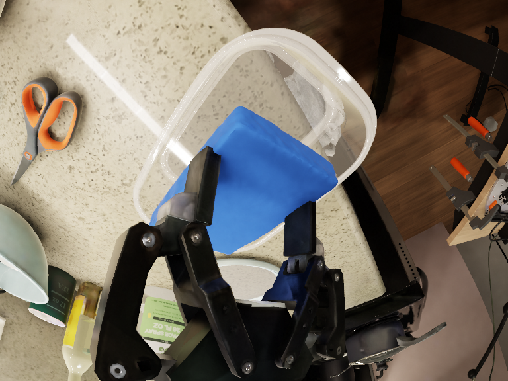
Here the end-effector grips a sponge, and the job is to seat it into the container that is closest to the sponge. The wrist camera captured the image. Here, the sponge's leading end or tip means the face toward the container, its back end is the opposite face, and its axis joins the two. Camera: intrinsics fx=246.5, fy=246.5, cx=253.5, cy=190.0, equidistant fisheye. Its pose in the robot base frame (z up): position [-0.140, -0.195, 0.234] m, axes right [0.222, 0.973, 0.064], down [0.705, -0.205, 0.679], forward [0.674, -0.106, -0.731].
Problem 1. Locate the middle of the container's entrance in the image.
(244, 178)
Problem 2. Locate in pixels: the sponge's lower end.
(232, 191)
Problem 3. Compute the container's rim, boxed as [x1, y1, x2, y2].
[138, 46, 367, 250]
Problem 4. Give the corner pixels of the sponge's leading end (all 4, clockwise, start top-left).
(240, 100), (333, 164), (229, 239), (150, 213)
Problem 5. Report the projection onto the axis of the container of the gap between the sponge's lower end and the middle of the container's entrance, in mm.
12.8
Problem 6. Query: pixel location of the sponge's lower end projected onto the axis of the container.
(244, 191)
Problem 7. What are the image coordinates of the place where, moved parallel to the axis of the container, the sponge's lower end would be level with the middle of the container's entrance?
(232, 178)
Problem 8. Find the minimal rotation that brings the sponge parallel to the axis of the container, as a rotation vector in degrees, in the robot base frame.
[-1, -8, 0]
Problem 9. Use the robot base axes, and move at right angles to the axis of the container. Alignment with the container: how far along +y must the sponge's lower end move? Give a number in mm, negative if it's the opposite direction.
7.8
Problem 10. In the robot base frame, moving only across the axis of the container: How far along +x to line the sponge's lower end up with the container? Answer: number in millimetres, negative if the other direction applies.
2.2
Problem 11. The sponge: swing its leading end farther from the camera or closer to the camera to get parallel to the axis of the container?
Farther
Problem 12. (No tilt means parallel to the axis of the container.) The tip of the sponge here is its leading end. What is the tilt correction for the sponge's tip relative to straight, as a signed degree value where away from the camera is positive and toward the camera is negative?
+8°
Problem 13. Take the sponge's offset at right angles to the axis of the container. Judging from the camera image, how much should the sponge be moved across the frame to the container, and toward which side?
8.1 mm toward the right
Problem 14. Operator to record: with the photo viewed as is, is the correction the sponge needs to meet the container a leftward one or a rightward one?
Rightward
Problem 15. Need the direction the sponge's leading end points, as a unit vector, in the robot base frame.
[-0.14, 0.02, -0.99]
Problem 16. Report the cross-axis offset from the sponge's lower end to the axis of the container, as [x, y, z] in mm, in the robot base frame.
[2.2, 7.8, 0.0]
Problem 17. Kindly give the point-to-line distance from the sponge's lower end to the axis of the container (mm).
8.1
